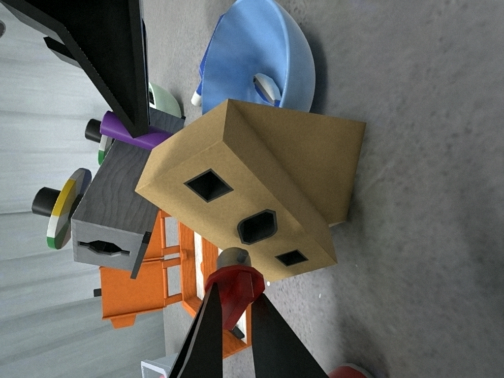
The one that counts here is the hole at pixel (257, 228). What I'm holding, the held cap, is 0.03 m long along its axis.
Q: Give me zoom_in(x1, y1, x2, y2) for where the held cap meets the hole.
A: zoom_in(160, 140, 360, 340)
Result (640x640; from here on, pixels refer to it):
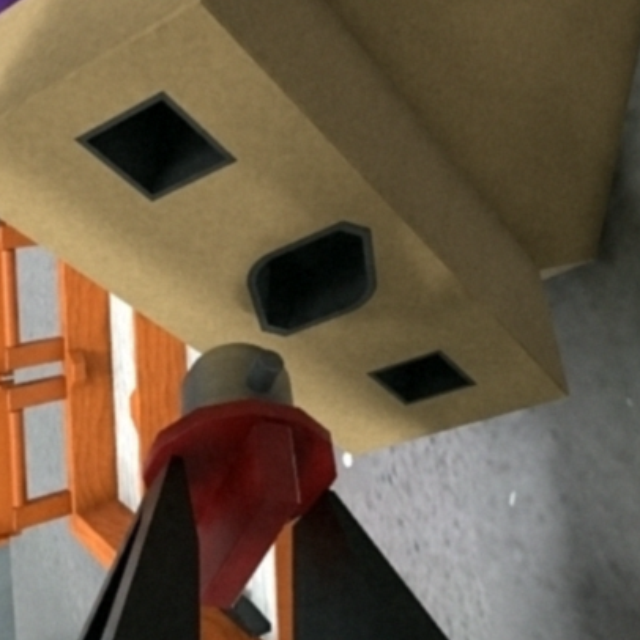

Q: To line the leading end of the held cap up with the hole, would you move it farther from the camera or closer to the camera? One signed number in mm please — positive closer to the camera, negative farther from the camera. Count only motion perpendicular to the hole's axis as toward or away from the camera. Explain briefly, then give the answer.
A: Leading end at (235, 373), hole at (311, 283)
Gap along the axis ≈ 12.5 mm
Pushed straight in, it lands at (238, 305)
Its miss has a component of 23.6 px farther from the camera
Scale that way ≈ 3.46 px/mm
Offset = 23.6 / 3.46 = 6.8 mm
=> 6.8

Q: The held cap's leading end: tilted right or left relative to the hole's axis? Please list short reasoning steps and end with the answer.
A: Leading end at (235, 373)
30 mm back along its center line: (246, 554)
If it were straight, that would be at (222, 580)
The difference has a component of 24.6 px right
At about 7.79 px/mm, that's 24.6 / 7.79 = 3.2 mm
Its back end leans asin(3.2 / 30) = 6° that way, so its leading end points left
=> Left

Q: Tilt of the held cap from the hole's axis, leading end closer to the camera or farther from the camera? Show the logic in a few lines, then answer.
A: If it were straight, the held cap would be seen about 61° from end-on
It's seen about 48° from end-on
Its back end leans 61 - 48 = 13° closer to the camera, so its leading end points farther from the camera
=> Farther

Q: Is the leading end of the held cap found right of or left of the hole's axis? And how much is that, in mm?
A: 11.8 mm left

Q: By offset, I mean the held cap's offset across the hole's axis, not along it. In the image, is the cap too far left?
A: Yes
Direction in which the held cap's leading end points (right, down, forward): [-0.11, -0.55, 0.83]
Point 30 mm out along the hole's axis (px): (314, 467)
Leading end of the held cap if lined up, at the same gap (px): (312, 352)
